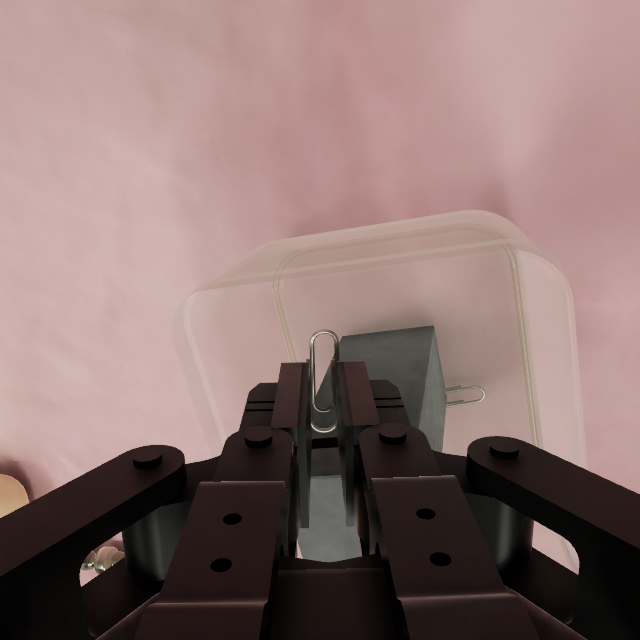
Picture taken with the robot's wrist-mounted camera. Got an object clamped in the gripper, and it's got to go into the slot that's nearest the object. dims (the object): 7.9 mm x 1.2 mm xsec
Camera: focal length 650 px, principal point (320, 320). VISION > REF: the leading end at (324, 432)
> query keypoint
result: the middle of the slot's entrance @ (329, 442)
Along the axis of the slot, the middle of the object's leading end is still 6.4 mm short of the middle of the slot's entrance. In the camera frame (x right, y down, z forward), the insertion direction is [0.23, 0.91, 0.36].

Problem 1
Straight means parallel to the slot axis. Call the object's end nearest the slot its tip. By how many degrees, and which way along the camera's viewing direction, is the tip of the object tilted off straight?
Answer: 3° away from the camera
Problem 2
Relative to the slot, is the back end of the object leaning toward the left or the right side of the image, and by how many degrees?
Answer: Toward the right side, 11 degrees
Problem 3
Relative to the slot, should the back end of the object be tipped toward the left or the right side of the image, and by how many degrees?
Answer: Toward the left side, 11 degrees
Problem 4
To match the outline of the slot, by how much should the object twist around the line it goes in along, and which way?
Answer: Clockwise, 15°.
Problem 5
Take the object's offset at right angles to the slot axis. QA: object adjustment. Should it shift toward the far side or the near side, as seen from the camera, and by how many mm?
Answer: Far side, 5 mm
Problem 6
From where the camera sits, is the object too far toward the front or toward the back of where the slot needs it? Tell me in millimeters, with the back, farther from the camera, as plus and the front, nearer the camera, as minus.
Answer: -5 mm
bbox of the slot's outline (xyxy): [306, 436, 352, 449]
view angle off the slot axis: 58 degrees
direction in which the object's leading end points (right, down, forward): [0.02, 0.92, 0.39]
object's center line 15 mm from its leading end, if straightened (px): (310, 380)
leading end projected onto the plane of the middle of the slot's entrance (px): (330, 453)
